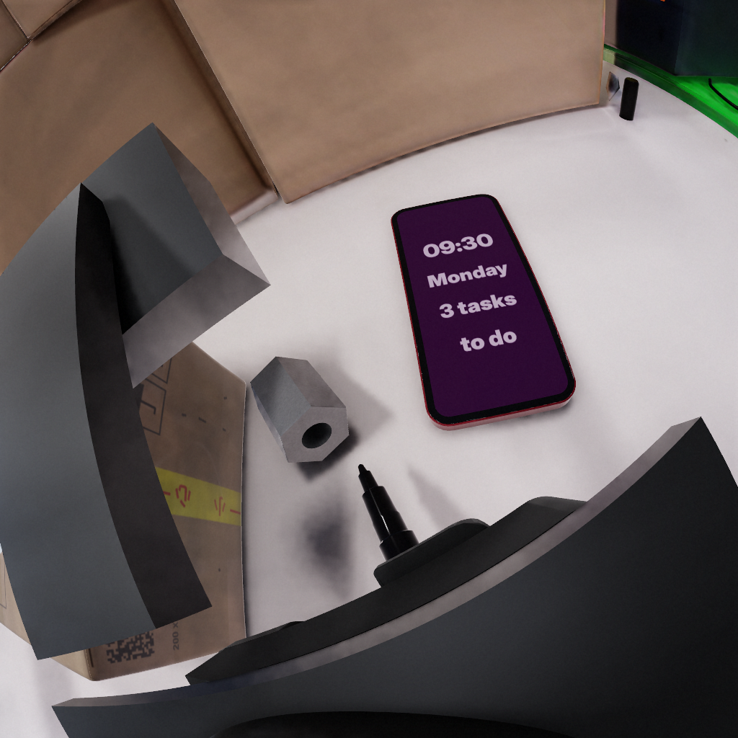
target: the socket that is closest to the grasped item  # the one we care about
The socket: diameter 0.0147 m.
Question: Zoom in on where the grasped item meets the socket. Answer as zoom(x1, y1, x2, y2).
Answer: zoom(270, 370, 460, 560)
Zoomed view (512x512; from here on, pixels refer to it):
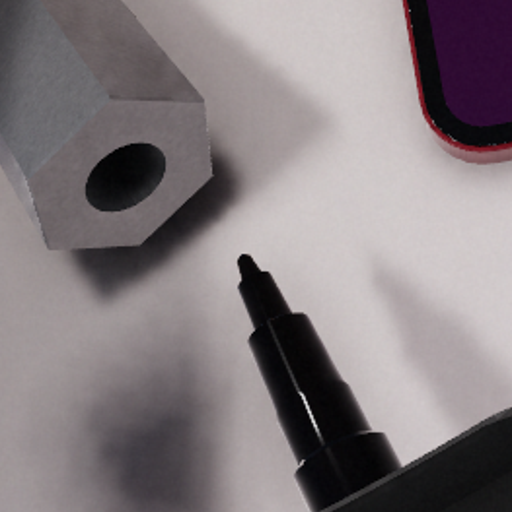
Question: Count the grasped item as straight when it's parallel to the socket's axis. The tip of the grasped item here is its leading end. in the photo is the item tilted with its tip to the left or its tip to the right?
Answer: right
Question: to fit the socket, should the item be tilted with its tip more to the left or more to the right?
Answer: left
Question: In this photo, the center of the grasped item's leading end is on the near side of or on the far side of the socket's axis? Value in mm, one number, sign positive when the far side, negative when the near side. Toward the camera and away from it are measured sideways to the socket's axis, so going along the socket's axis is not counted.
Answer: 6
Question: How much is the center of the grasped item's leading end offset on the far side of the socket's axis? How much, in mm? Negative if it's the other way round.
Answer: 6
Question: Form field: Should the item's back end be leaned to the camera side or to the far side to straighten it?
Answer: The back end should be leaned 2.2° to the camera side.
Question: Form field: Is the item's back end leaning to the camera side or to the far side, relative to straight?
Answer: The back end leans 2.2° to the far side.
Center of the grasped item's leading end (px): (241, 254)
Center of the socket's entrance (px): (126, 178)
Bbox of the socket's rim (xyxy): [85, 142, 166, 211]
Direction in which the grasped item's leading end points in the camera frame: [-0.38, -0.63, 0.68]
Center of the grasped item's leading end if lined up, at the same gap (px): (189, 267)
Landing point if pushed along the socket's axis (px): (175, 168)
